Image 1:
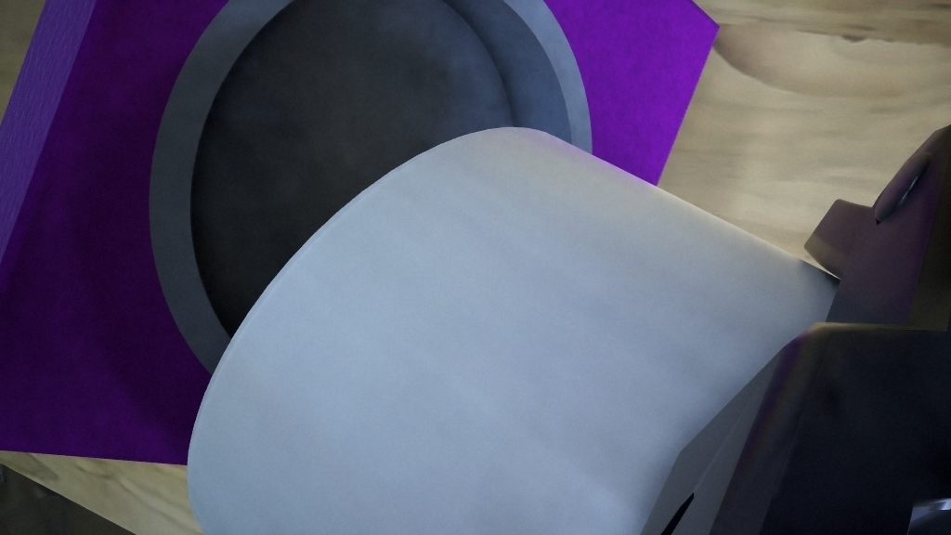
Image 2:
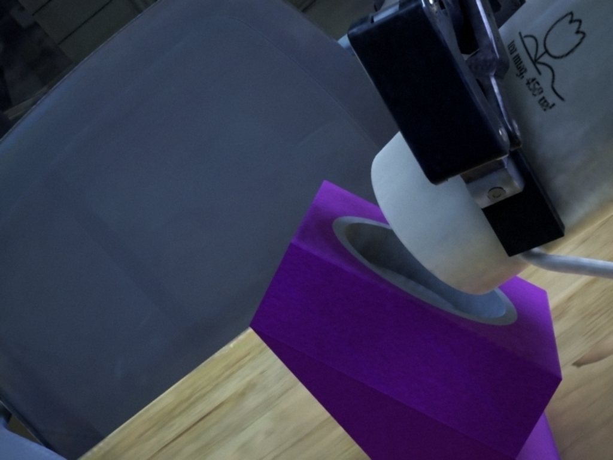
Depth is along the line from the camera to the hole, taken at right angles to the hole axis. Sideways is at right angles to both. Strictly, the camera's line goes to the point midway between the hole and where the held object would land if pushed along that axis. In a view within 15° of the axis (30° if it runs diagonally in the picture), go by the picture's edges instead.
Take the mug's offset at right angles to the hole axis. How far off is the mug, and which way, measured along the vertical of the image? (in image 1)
20.1 mm toward the bottom

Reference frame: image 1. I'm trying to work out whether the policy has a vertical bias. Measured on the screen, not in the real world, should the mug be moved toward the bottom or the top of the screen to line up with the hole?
Top

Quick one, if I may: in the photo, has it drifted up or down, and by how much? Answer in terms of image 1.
Down, 20.1 mm

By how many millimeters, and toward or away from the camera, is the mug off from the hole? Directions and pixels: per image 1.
5.3 mm toward the camera.

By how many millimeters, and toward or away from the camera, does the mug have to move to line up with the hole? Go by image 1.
5.3 mm away from the camera.

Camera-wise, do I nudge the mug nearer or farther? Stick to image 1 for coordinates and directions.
farther

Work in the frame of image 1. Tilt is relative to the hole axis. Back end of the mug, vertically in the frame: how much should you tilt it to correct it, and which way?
11.5°, up

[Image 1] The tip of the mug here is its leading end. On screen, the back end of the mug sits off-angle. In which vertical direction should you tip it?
Up

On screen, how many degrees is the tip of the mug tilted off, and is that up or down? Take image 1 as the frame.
11.5°, up

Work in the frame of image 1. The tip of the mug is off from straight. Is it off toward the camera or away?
toward
